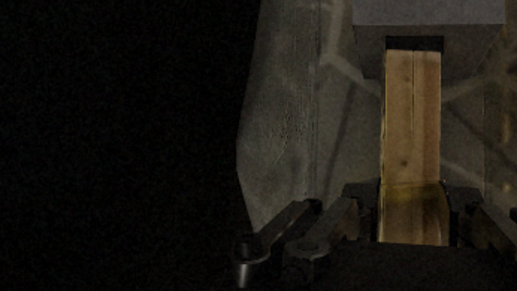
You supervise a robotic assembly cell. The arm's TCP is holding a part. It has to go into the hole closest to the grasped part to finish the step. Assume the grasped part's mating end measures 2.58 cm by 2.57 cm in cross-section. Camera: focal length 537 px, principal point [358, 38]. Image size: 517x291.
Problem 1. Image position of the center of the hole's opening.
[414, 45]
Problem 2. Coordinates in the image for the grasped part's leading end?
[410, 55]
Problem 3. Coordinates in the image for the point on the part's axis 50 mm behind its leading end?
[409, 170]
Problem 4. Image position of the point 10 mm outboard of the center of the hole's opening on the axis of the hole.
[414, 67]
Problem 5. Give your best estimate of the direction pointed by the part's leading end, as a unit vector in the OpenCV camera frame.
[0.03, -0.97, 0.22]
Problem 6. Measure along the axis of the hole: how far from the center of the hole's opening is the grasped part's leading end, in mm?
3.5 mm
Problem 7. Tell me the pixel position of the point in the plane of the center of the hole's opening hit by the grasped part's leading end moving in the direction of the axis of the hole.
[410, 48]
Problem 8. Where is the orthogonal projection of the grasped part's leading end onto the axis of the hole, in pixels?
[414, 53]
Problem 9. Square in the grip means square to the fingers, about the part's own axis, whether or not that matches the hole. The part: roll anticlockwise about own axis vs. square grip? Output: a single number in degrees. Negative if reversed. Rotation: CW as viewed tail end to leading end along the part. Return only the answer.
-9
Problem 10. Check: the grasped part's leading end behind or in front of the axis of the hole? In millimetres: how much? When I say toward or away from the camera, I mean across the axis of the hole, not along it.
Hard to tell from this view: somewhere between 1.0 mm behind and 12.0 mm behind. I'd look again from closer, or from another side.
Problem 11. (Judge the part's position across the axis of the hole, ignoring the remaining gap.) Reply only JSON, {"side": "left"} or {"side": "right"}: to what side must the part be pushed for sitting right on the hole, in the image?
{"side": "right"}
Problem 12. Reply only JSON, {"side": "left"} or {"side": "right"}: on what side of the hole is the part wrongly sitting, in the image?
{"side": "left"}
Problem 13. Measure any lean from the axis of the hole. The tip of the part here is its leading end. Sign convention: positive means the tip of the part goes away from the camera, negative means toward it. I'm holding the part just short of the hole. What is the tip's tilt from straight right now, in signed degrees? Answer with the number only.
-4
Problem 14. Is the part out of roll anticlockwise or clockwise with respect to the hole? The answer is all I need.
Clockwise
